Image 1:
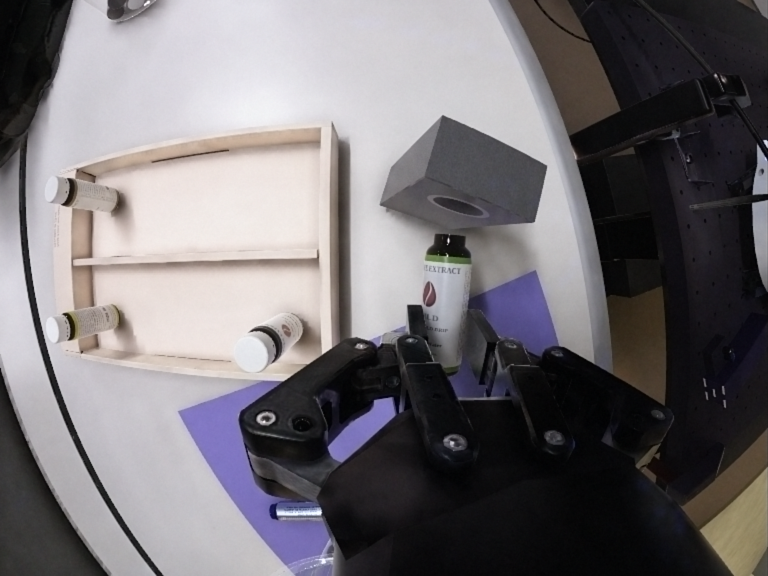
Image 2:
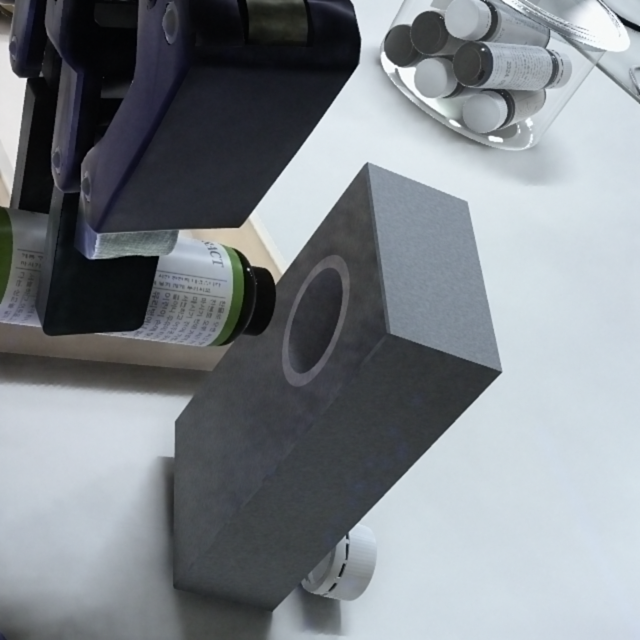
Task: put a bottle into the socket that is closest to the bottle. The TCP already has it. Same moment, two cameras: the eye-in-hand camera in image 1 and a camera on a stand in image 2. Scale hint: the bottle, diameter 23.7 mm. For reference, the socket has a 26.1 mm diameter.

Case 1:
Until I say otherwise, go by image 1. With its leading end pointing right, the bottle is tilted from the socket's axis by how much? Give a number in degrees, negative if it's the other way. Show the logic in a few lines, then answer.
Leading end at (450, 235)
50 mm back along its center line: (441, 334)
If it were straight, that would be at (420, 331)
The difference has a component of 21.2 px right
At about 1.97 px/mm, that's 21.2 / 1.97 = 10.8 mm
Its back end leans asin(10.8 / 50) = 12° that way, so its leading end points left
Final answer: -12
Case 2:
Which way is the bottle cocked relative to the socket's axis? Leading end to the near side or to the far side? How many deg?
near side, 5°
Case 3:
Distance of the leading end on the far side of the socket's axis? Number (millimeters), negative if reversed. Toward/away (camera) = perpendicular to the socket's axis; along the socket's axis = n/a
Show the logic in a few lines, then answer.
Image 1: leading end at (450, 235), socket at (458, 206)
Image 2: leading end at (257, 301), socket at (314, 320)
Let g be the gap along the axis, d the offset away from image 1's camera, and s the offset to the right in image 1
s ≈ 0.0 mm
In image 1 it looks 14.7 mm out along the axis: 0.98 g + 0.22 d = 14.7
In image 2 it looks 0.1 mm across the axis (down is positive): 0.93 d + 0.37 s = 0.1
Solving: g = 15.0 mm, d = 0.1 mm
Final answer: 0.1
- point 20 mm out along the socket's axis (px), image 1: (447, 244)
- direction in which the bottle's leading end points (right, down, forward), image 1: [0.07, -0.99, -0.12]
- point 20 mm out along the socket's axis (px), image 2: (238, 294)
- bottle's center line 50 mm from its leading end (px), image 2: (55, 271)
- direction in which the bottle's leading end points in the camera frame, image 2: [0.83, 0.12, 0.54]
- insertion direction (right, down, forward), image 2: [0.87, 0.29, 0.39]
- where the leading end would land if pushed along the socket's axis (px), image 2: (314, 320)
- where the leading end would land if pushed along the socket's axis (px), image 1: (458, 206)
